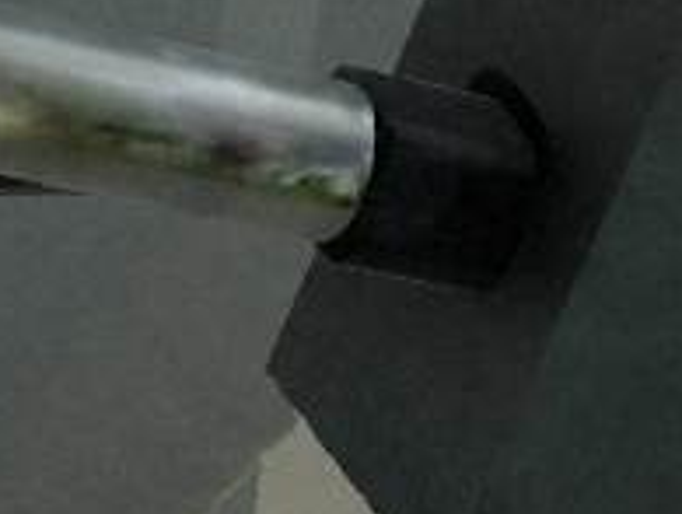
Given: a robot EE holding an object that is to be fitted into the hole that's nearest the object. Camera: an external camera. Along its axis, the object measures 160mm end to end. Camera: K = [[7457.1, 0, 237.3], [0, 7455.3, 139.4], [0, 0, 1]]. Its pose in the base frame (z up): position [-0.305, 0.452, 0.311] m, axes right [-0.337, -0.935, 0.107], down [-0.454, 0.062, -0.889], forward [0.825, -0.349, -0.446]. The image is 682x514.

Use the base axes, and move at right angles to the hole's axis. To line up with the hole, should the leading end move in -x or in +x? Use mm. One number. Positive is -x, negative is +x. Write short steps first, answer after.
Move down in the image ≈ -0.7 mm, along [-0.36, 0.28, -0.89]
Move away from the camera ≈ 6.3 mm, along [0.93, 0.11, -0.34]
x: -0.7 × -0.36 + 6.3 × 0.93 = 6.1 mm
Answer: -6.1
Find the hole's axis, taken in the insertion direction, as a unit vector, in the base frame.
[0.00, -0.95, -0.30]
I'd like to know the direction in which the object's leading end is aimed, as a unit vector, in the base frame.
[0.00, -0.96, -0.28]
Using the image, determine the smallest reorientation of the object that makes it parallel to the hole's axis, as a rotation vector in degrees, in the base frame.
[1, 0, 0]
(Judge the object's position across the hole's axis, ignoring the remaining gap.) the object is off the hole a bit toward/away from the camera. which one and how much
toward, 6.3 mm
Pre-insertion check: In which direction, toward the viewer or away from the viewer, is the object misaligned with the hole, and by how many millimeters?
Toward the viewer, 6.3 mm
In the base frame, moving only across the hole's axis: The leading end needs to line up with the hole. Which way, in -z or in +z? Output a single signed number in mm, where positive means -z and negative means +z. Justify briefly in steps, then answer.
Move down in the image ≈ -0.7 mm, along [-0.36, 0.28, -0.89]
Move away from the camera ≈ 6.3 mm, along [0.93, 0.11, -0.34]
z: -0.7 × -0.89 + 6.3 × -0.34 = -1.5 mm
Answer: +1.5
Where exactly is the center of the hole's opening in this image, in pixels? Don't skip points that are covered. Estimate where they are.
(481, 185)
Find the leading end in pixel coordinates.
(492, 197)
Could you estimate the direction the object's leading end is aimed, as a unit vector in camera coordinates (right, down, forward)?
[0.87, 0.19, 0.46]
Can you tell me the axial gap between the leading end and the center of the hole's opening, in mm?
2.4
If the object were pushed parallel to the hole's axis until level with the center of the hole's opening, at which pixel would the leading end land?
(518, 203)
